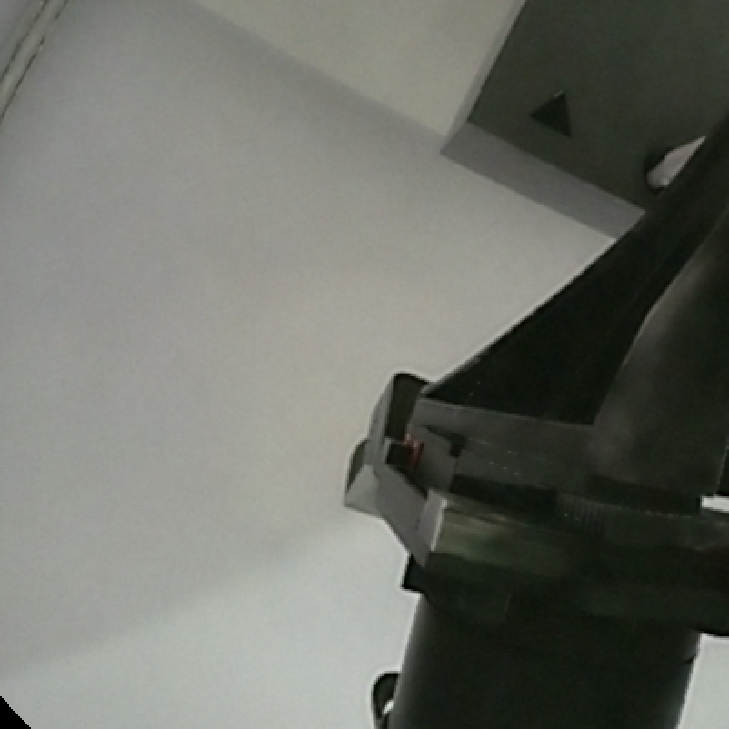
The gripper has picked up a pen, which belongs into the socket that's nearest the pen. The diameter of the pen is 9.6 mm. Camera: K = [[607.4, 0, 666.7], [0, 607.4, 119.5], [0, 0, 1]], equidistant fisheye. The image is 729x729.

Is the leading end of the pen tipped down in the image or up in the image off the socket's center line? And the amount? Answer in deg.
1° down
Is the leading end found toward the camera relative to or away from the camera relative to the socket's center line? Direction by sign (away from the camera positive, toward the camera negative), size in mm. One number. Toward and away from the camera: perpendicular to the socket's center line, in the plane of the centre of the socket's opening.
-5.9
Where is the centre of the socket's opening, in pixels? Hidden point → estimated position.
[667, 173]
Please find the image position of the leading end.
[652, 180]
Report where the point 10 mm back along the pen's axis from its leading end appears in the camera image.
[673, 171]
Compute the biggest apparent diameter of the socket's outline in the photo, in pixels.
56
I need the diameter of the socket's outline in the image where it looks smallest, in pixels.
47
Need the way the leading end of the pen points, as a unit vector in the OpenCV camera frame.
[-0.55, 0.29, 0.78]
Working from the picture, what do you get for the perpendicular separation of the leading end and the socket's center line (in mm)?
5.9
